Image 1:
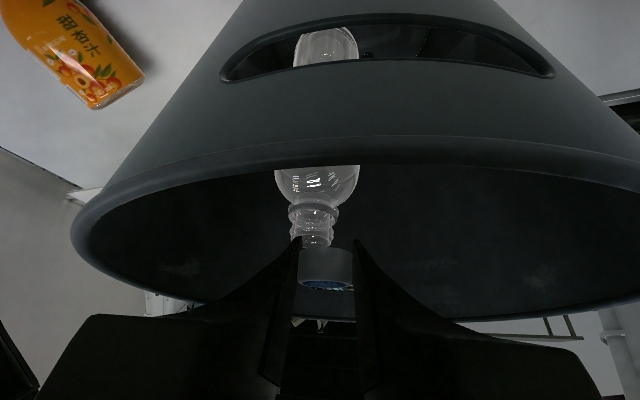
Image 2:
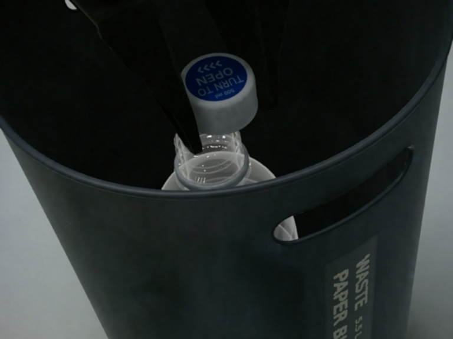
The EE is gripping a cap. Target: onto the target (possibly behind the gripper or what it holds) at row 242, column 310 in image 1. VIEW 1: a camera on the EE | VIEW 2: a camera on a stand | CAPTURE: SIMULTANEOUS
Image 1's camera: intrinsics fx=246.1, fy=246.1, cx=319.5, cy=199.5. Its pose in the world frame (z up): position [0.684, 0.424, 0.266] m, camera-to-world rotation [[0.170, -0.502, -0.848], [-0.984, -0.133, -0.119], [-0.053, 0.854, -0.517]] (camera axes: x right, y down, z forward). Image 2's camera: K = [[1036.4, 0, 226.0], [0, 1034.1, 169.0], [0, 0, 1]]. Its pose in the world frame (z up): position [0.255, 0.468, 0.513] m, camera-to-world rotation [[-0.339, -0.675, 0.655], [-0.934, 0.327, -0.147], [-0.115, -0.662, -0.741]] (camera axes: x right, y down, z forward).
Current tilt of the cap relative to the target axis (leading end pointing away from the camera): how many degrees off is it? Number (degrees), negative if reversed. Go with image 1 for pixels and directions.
-4
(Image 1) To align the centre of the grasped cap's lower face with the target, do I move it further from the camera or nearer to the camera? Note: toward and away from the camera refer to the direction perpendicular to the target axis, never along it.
further
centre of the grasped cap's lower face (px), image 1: (325, 254)
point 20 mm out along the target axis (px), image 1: (308, 275)
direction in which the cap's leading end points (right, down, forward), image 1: [0.05, -0.89, 0.46]
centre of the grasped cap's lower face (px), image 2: (219, 106)
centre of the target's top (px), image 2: (206, 134)
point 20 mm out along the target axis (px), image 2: (199, 99)
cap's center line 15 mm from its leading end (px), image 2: (216, 80)
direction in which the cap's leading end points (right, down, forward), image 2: [0.08, 0.62, 0.78]
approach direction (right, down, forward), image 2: [0.11, 0.66, 0.74]
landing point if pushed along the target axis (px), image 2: (222, 120)
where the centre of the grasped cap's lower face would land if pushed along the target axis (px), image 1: (326, 241)
